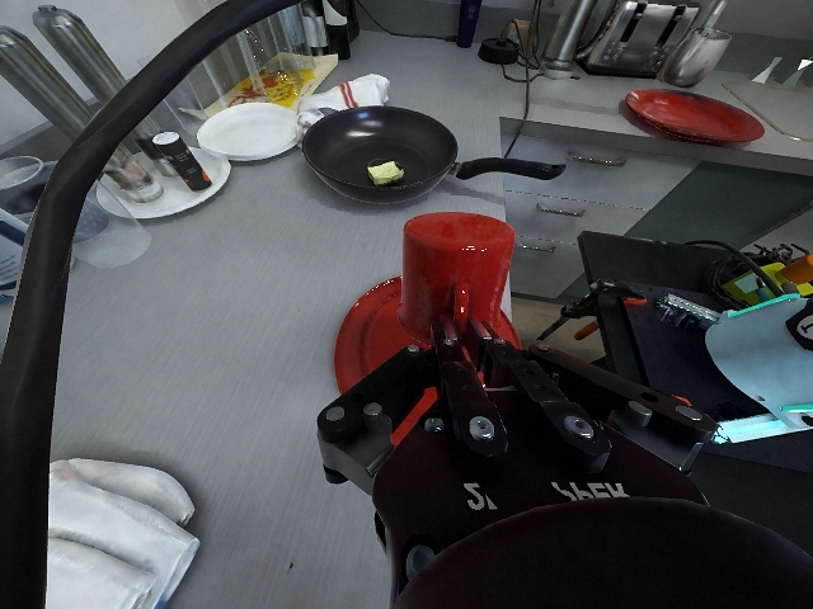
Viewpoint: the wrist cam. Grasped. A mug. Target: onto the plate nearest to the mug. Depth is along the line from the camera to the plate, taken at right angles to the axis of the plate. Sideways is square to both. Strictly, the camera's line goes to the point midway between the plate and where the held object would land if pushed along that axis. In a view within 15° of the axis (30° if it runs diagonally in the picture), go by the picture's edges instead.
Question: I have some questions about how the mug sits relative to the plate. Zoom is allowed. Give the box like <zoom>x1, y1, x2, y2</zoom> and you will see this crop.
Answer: <zoom>280, 150, 630, 500</zoom>
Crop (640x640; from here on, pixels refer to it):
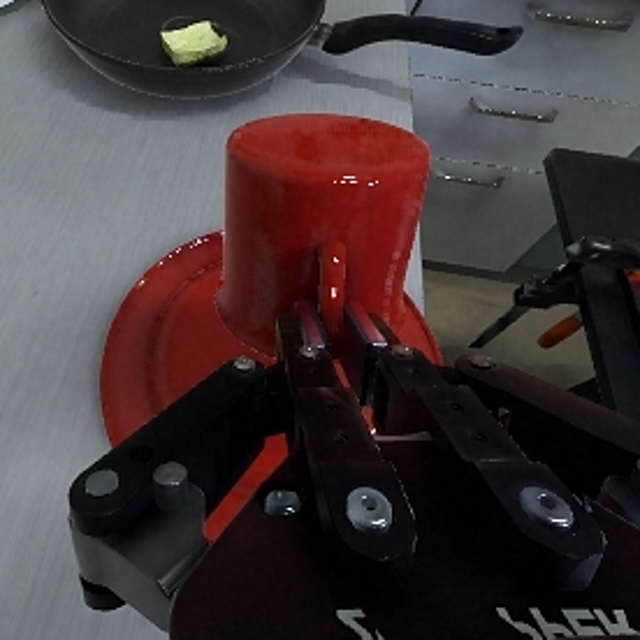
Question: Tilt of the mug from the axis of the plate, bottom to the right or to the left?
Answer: Right
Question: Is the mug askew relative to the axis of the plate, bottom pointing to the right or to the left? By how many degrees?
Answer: Right, 12 degrees
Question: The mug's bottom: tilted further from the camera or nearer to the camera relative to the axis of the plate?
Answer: Nearer
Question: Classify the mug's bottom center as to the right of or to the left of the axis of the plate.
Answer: Right
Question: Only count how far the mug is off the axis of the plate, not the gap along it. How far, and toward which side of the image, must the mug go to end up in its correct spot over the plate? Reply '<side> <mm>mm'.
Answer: left 5.0mm
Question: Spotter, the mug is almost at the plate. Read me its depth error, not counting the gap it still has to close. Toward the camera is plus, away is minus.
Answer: +11.8 mm
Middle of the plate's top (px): (278, 354)
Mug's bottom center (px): (307, 301)
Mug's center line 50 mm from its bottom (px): (317, 209)
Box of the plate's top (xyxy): [178, 270, 377, 460]
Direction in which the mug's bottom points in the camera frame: [0.00, 0.82, 0.57]
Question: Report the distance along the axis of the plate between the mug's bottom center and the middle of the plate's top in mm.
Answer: Can't tell exactly at this size: about 84 to 118 mm. A closer look would help.
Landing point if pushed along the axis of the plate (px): (279, 371)
